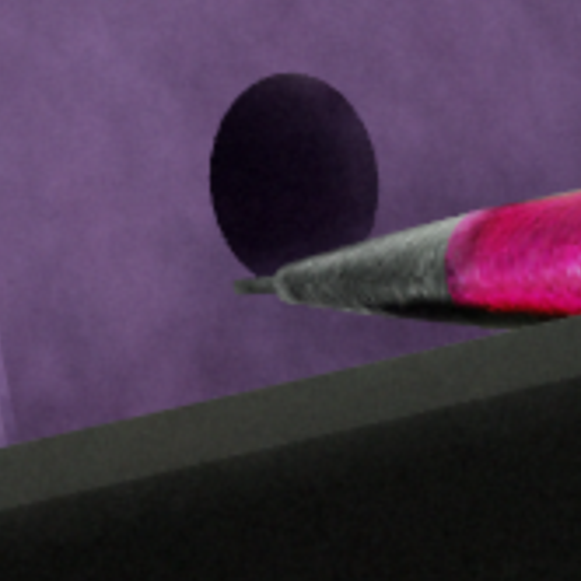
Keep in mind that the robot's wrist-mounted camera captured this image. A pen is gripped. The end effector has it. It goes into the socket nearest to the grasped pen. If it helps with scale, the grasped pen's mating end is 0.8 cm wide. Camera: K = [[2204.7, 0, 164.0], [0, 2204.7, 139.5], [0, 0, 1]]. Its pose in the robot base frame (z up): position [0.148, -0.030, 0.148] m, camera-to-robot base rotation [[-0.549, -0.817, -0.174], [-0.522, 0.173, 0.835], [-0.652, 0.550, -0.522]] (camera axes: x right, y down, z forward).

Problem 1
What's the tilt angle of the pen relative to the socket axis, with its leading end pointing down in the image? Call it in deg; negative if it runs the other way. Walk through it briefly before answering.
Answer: Leading end at (238, 287)
20 mm back along its center line: (475, 270)
If it were straight, that would be at (469, 280)
The difference has a component of 9.6 px up in the image
At about 18.86 px/mm, that's 9.6 / 18.86 = 0.5 mm
Its tail end leans asin(0.5 / 20) = 1° that way, so its leading end points down in the image
=> 1

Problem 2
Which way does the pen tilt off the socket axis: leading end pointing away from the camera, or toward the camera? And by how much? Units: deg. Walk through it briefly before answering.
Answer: Leading end at (238, 287)
20 mm back along its center line: (475, 270)
If it were straight, that would be at (469, 280)
The difference has a component of 7.1 px away from the camera
At about 13.71 px/mm, that's 7.1 / 13.71 = 0.5 mm
Its tail end leans asin(0.5 / 20) = 1° that way, so its leading end points toward the camera
=> toward, 1°

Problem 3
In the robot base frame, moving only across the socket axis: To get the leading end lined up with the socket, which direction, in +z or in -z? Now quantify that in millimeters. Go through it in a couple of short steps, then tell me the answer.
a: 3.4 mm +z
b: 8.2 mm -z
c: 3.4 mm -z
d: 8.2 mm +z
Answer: Move down in the image ≈ -6.3 mm, along [-0.84, 0.10, 0.53]
Move away from the camera ≈ 5.7 mm, along [-0.53, 0.06, -0.85]
z: -6.3 × 0.53 + 5.7 × -0.85 = -8.2 mm
=> b

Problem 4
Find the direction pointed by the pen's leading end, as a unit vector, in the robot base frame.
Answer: [0.11, 0.99, 0.04]

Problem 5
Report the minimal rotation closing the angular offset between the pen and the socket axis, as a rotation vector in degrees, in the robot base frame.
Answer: [-2, 0, 0]

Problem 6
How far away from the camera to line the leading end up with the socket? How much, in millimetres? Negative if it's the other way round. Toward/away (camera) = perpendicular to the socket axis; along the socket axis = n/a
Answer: 5.7

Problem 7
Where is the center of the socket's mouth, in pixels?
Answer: (296, 181)

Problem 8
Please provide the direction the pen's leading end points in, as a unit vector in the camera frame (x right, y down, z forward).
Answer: [-0.60, 0.10, 0.79]

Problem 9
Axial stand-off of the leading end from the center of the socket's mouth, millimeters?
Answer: 0.8 mm

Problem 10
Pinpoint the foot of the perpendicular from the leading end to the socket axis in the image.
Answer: (304, 180)

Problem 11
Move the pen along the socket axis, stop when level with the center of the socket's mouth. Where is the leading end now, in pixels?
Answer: (230, 287)
